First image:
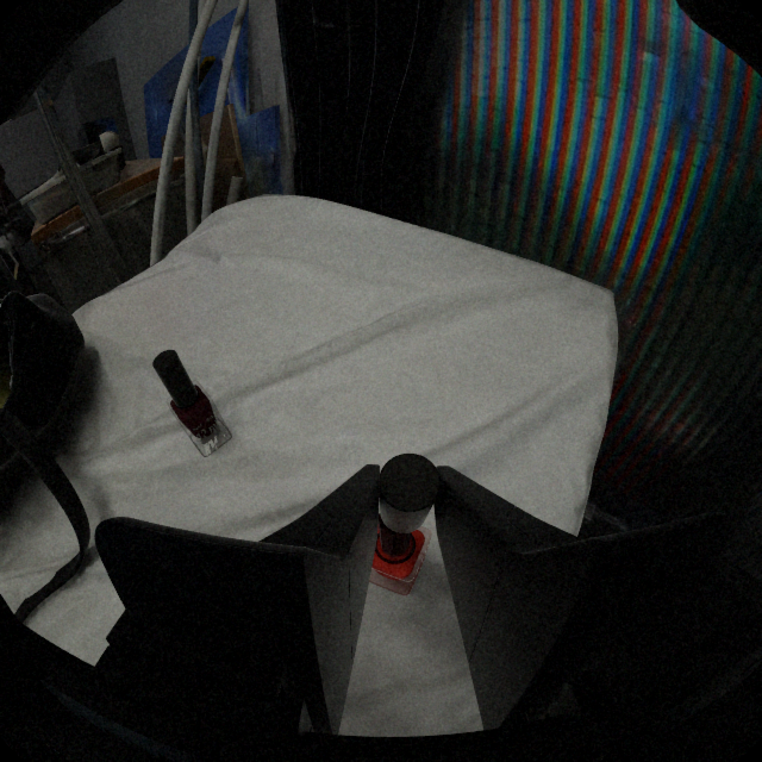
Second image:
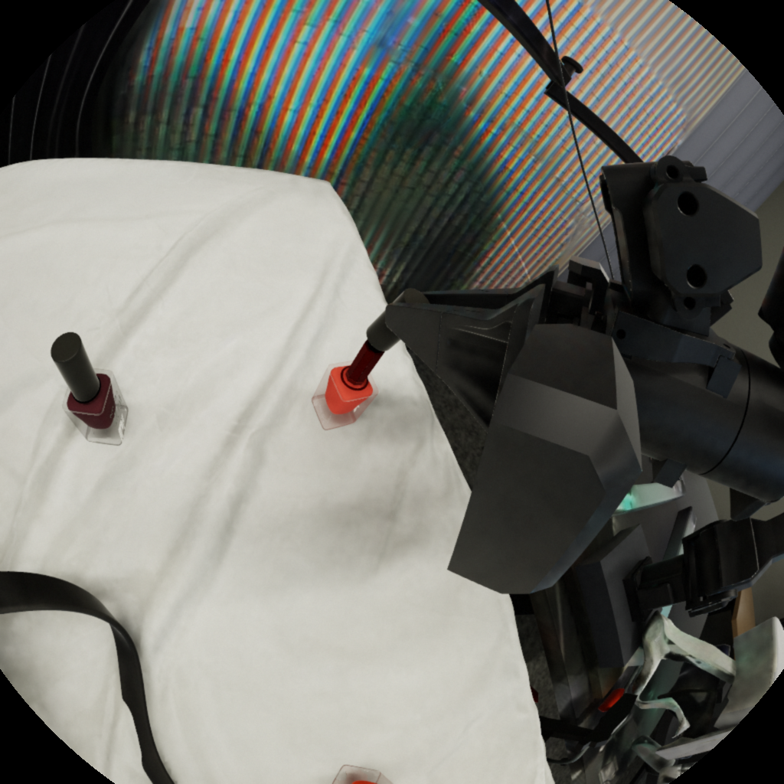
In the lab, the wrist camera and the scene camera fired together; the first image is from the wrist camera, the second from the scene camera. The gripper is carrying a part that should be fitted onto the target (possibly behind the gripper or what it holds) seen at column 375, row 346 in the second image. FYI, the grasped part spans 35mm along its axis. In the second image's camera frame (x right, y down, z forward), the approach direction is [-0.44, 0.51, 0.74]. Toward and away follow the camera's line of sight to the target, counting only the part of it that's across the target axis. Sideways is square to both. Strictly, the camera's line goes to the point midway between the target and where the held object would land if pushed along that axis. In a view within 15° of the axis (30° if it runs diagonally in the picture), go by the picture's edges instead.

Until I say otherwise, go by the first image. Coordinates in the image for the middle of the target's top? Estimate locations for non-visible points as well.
[395, 518]
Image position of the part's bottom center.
[403, 510]
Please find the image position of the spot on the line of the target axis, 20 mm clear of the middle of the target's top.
[395, 495]
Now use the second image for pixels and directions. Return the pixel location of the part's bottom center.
[379, 337]
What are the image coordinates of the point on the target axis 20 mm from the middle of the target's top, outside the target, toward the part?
[391, 322]
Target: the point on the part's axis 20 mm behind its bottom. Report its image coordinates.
[400, 318]
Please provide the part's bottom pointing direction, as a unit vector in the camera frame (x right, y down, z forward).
[-0.56, 0.39, 0.73]
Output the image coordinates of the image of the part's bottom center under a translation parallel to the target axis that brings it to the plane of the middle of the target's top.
[376, 342]
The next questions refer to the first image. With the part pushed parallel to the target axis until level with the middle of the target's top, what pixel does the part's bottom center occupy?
[403, 514]
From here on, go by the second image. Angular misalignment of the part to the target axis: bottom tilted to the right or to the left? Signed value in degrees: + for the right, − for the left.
-9.7
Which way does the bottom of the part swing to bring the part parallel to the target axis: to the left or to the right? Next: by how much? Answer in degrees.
9.7° right
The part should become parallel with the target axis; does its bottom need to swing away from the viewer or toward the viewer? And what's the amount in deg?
1.4° toward
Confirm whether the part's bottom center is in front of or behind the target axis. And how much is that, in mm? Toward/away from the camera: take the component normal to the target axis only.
3.4 mm behind
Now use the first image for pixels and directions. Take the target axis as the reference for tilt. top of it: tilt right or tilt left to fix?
left
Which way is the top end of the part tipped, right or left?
It's tipped right.
